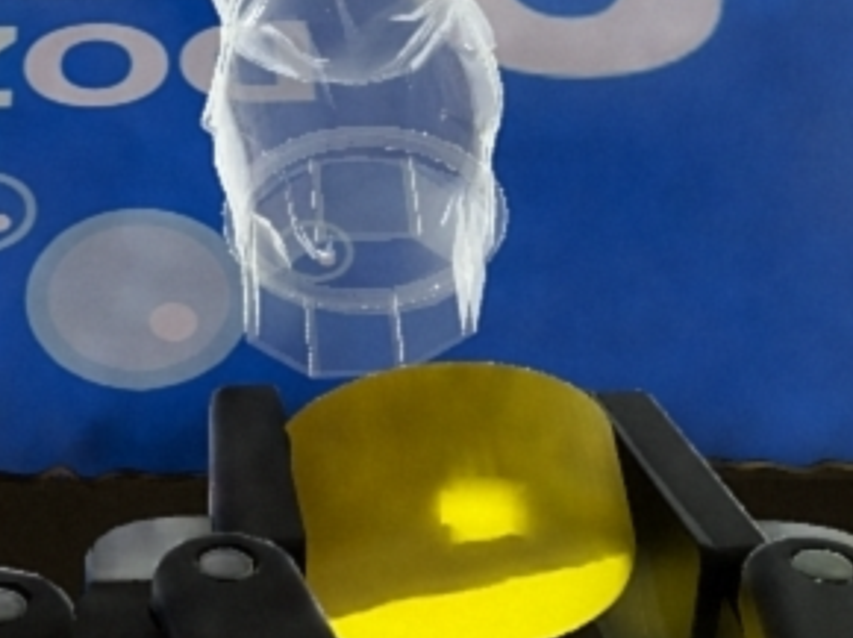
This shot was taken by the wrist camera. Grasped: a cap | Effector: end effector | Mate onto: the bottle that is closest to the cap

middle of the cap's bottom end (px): (439, 455)
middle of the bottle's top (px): (362, 309)
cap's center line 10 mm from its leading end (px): (451, 540)
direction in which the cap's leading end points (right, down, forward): [-0.02, -0.81, 0.58]
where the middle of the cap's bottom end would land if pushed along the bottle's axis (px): (412, 238)
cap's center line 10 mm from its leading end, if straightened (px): (450, 539)
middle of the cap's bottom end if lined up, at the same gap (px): (383, 520)
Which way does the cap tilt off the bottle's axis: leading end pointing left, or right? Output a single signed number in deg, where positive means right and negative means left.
-1
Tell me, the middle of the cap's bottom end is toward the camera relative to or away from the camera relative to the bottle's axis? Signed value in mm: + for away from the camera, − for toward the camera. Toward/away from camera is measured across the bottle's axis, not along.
-12.2
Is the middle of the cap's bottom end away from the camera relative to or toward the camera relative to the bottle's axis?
toward
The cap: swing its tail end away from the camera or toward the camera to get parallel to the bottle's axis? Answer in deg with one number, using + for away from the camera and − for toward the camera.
0
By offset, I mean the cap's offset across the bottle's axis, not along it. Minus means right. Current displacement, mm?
-6.6 mm
